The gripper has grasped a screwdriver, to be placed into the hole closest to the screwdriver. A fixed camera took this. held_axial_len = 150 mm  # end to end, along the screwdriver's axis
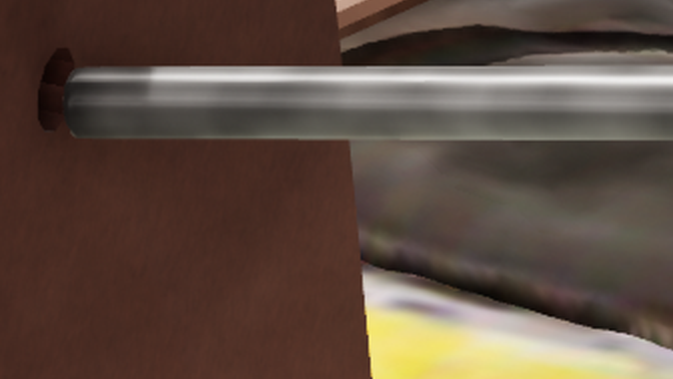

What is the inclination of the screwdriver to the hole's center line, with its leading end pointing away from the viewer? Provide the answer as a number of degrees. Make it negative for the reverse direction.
2
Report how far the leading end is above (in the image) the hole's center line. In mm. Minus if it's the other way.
-0.6
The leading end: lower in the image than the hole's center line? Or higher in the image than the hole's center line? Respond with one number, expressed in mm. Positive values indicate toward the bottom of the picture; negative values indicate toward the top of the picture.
0.6
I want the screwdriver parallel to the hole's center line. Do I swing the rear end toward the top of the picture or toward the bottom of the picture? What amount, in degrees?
down, 11°
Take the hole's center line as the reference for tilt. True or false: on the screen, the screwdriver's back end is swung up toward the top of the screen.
True
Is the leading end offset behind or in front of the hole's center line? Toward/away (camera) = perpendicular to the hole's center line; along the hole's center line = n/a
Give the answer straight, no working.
behind
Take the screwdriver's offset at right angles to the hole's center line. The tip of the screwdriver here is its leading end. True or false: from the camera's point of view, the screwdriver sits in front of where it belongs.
False
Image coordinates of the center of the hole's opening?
x=56, y=89
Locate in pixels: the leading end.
x=73, y=102
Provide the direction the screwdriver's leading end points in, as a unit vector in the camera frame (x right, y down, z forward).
[-0.91, -0.02, 0.42]
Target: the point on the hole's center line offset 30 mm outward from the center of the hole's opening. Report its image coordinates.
x=452, y=172
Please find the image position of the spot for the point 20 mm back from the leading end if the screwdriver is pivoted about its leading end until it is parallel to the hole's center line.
x=335, y=157
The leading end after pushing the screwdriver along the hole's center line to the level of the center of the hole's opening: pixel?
x=57, y=99
